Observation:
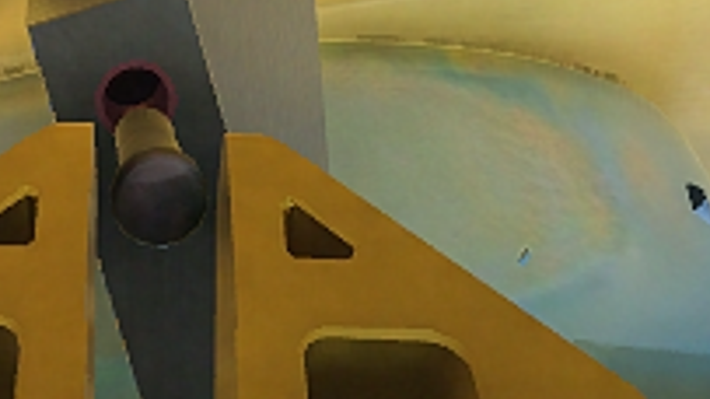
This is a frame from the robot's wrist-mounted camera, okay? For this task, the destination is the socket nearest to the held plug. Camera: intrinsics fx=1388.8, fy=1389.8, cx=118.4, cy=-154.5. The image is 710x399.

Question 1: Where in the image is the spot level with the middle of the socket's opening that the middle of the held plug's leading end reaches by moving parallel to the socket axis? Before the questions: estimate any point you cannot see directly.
[134, 98]

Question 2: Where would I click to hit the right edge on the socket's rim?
[169, 100]

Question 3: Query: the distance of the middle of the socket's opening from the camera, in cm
13.5 cm

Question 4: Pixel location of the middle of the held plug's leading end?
[143, 134]

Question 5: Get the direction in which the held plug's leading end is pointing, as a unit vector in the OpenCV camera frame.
[-0.06, -0.09, 0.99]

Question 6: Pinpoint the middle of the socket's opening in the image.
[136, 100]

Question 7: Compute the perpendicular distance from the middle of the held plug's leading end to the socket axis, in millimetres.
0.3 mm

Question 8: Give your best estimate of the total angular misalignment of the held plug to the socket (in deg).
1.2°
